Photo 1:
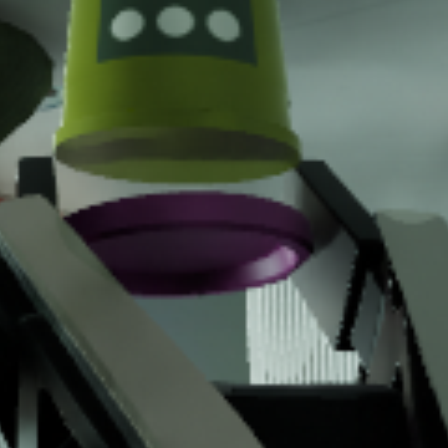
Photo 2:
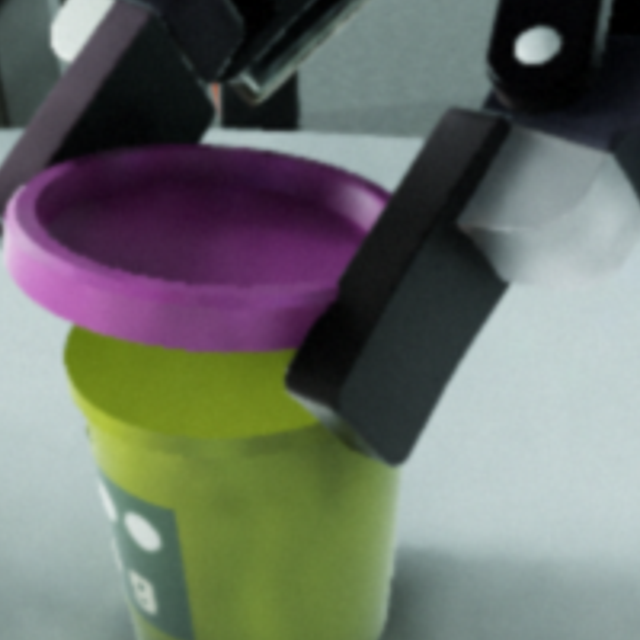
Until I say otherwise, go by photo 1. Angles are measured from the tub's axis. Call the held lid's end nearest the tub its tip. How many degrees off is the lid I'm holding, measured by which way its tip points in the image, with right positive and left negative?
-5°
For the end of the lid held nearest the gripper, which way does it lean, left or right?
right
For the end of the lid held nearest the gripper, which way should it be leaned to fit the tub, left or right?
left
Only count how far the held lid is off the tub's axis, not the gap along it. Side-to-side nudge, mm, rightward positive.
-0.8 mm
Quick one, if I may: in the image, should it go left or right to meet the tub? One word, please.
left
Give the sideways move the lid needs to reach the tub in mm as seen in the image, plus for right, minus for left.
-0.8 mm
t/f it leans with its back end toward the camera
true
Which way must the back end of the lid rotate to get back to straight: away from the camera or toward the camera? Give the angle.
Away from the camera, 9°
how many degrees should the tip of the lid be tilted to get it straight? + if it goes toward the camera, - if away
+9°
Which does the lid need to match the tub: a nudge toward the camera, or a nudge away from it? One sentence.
It needs a nudge toward the camera.
